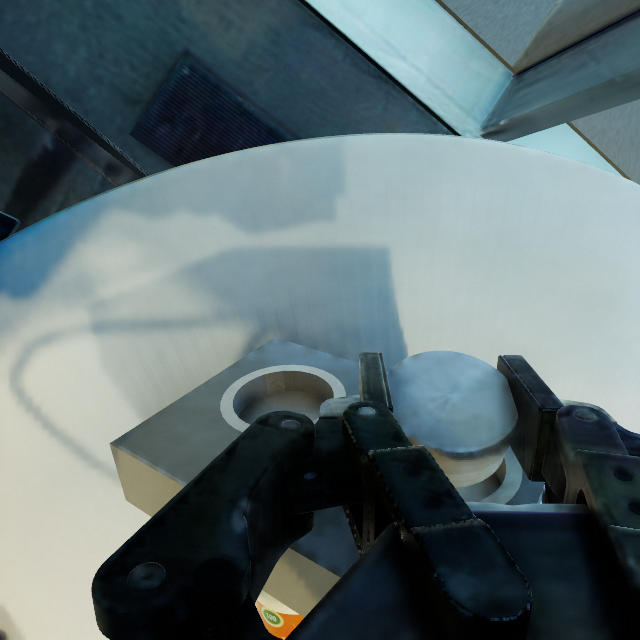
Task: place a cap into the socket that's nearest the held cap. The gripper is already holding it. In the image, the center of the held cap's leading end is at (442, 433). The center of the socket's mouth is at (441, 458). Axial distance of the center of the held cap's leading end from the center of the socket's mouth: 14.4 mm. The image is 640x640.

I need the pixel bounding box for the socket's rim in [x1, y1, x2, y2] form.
[380, 420, 506, 505]
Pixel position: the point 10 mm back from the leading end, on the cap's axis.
(445, 413)
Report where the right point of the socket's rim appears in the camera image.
(506, 466)
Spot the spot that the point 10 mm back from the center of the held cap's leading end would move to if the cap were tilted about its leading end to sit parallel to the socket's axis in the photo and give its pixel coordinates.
(444, 407)
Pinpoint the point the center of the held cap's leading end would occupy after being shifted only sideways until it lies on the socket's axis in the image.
(443, 423)
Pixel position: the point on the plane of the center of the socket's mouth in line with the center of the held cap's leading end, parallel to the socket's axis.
(440, 469)
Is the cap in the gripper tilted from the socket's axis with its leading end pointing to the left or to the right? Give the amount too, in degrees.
3° left
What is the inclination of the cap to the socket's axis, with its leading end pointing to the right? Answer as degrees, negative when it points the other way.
-3
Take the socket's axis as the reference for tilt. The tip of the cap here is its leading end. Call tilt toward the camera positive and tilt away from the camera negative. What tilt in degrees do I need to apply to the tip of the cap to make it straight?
+13°
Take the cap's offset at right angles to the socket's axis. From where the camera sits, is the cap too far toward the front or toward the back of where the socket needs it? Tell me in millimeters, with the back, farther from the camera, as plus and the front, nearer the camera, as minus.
-5 mm
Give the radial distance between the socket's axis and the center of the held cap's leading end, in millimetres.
5
